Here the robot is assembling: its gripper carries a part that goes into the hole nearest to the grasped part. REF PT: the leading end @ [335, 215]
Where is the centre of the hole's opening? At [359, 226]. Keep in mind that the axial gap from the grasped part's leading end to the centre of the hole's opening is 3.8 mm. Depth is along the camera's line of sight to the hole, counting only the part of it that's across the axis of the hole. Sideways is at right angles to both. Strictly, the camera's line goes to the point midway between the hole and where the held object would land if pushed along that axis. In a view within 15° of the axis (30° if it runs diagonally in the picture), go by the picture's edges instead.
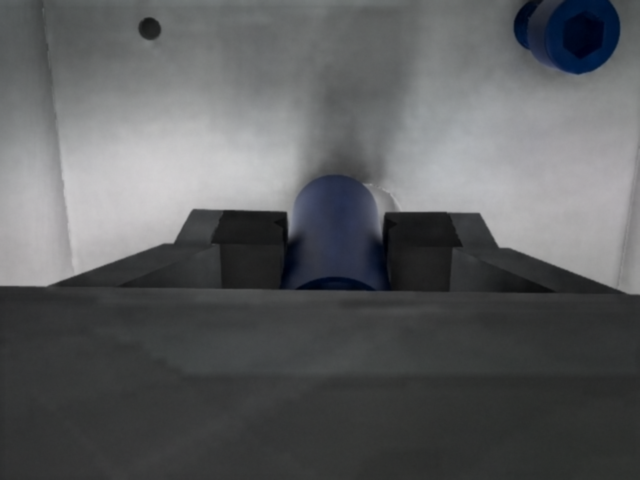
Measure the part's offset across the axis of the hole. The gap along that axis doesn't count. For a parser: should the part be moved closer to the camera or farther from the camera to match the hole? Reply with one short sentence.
It should be moved farther from the camera.

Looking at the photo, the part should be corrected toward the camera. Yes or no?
No

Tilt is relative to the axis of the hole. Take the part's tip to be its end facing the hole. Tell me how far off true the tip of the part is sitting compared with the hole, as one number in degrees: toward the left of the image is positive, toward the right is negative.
-7°

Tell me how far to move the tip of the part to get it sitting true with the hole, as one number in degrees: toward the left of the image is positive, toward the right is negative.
7°

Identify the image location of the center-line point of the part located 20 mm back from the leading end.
[335, 253]

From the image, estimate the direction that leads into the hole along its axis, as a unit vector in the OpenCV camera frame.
[-0.11, -0.34, 0.94]

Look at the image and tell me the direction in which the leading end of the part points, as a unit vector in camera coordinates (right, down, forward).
[0.02, -0.34, 0.94]

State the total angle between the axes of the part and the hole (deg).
8
